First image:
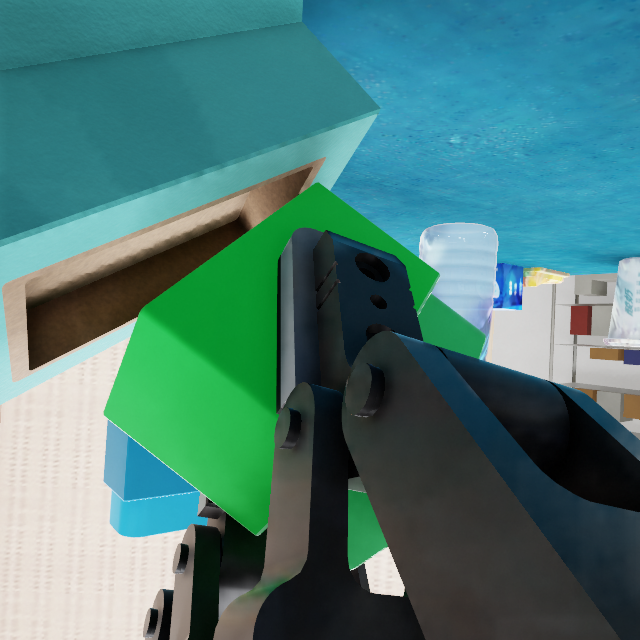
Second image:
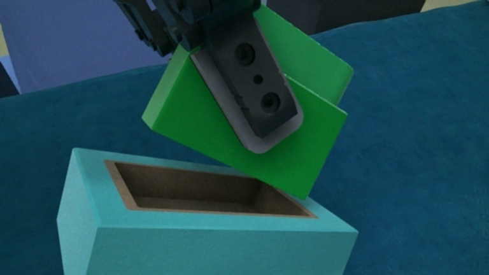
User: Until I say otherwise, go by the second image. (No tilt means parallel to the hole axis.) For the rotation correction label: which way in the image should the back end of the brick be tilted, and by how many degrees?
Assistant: Left, 9.8°

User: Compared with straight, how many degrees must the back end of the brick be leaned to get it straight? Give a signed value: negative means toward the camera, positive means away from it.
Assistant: -10.4°

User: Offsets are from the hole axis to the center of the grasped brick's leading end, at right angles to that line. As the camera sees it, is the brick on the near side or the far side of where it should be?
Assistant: the far side

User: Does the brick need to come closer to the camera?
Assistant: Yes.

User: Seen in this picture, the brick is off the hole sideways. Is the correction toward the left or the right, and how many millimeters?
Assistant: Toward the right, 0.8 mm

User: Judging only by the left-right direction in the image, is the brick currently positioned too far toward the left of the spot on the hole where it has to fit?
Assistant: Yes

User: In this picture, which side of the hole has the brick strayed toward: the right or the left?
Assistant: It has strayed toward the left.
